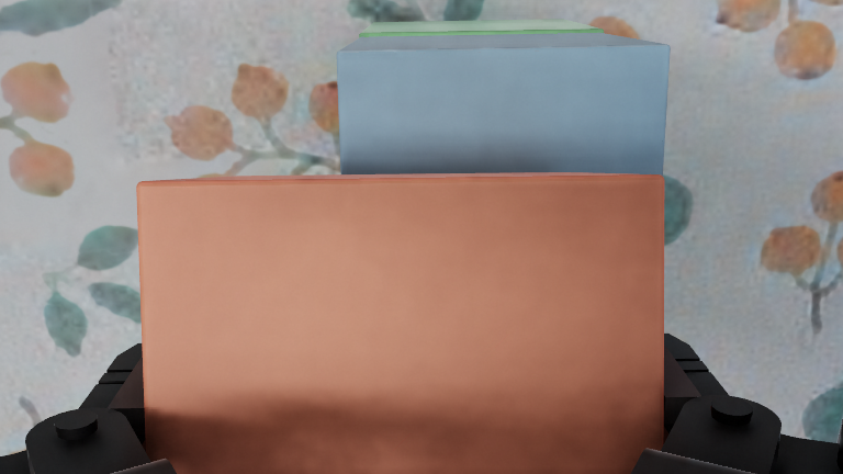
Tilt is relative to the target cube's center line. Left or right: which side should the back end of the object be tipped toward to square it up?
Left
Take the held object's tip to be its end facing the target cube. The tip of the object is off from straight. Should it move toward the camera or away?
toward
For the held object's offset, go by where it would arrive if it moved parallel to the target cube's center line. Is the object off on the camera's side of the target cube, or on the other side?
the other side
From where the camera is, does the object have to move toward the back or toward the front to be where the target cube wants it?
front
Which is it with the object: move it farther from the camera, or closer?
Move it closer to the camera, 22 mm.
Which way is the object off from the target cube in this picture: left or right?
left
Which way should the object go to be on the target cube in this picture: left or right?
right
